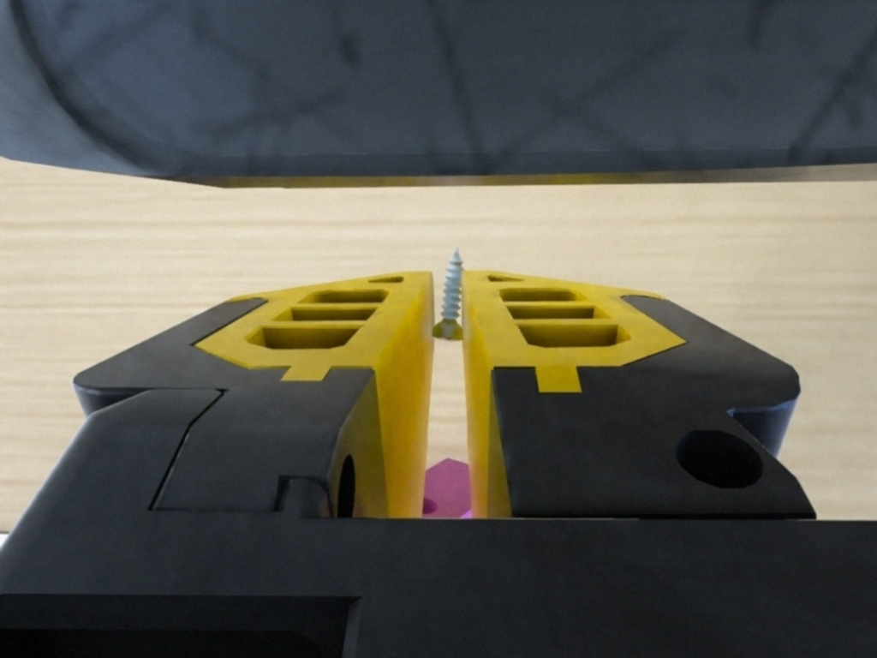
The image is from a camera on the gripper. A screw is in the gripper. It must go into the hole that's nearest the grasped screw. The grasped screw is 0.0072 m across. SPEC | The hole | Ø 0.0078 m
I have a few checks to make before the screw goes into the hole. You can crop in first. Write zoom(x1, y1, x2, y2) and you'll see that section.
zoom(120, 90, 620, 590)
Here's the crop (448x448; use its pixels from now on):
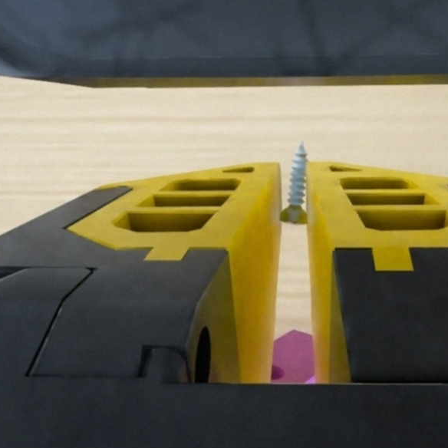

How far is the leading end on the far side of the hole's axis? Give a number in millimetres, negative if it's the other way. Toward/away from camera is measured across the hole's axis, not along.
-4.9

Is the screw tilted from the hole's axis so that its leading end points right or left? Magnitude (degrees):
right, 1 deg

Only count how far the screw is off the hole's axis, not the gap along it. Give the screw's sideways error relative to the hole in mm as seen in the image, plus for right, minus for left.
+1.6 mm

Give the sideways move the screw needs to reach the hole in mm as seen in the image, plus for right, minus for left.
-1.6 mm
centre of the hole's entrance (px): [267, 371]
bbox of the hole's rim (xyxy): [249, 364, 285, 379]
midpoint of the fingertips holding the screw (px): [294, 190]
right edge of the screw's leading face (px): [311, 225]
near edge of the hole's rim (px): [266, 379]
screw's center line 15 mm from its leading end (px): [301, 147]
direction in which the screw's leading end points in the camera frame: [-0.11, 0.98, 0.17]
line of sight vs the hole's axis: 66 deg
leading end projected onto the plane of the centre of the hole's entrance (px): [273, 382]
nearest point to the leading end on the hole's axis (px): [286, 217]
